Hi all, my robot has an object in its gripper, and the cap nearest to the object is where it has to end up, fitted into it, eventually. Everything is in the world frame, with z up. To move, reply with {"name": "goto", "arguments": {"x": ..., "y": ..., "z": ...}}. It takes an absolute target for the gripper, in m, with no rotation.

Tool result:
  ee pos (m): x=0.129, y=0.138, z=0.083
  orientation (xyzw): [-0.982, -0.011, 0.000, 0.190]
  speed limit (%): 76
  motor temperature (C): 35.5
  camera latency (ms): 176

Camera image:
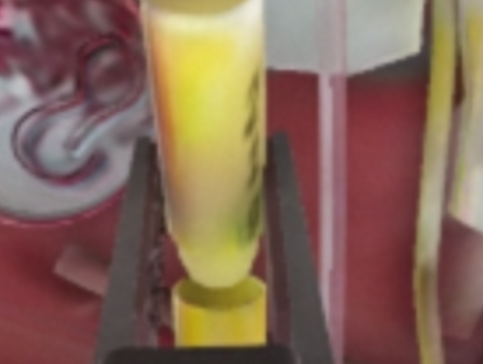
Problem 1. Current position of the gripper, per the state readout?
x=0.129, y=0.138, z=0.083

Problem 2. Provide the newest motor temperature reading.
35.5 C
